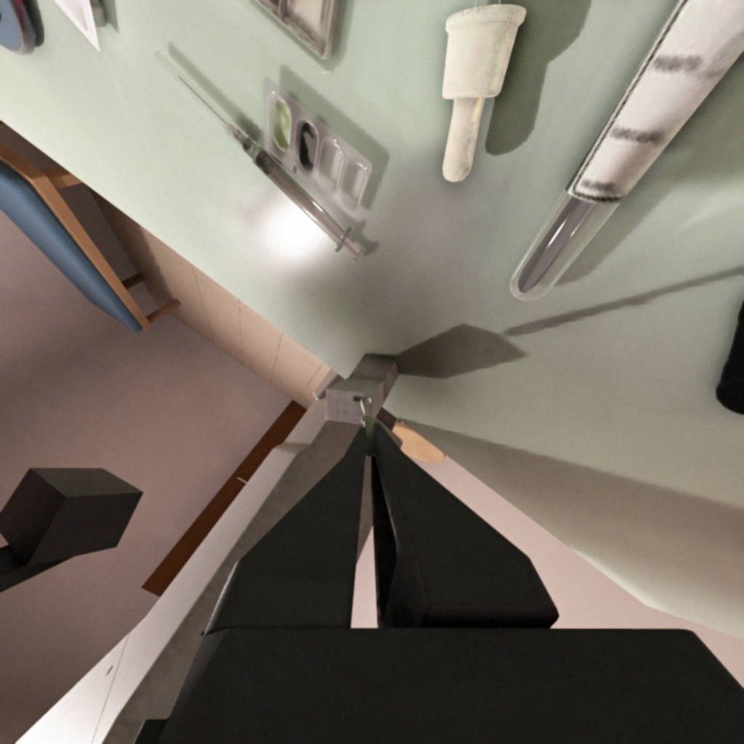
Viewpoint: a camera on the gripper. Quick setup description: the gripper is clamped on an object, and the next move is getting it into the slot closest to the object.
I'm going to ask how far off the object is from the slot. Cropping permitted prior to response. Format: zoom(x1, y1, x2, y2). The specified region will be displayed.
zoom(320, 350, 420, 450)
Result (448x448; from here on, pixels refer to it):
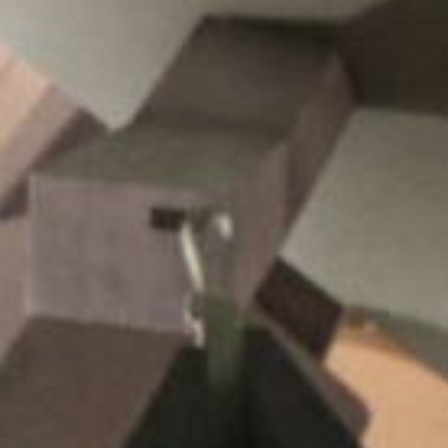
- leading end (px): (210, 212)
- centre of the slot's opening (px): (177, 220)
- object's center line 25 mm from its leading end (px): (212, 262)
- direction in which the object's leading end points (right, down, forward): [-0.04, -0.18, 0.98]
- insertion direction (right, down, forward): [0.22, -0.13, 0.97]
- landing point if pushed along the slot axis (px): (212, 209)
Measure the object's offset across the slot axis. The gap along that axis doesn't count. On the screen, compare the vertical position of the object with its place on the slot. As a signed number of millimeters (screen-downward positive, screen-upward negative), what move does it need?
+2.2 mm
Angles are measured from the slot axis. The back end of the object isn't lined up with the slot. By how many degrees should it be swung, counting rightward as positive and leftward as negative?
-15°
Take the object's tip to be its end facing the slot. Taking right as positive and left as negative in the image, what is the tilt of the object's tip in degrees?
-15°
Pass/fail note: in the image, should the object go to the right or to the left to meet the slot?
To the left
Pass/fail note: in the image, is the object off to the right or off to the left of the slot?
Off to the right
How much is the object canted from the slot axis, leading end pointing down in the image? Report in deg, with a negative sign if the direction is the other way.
-2
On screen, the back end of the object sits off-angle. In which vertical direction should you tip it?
Up
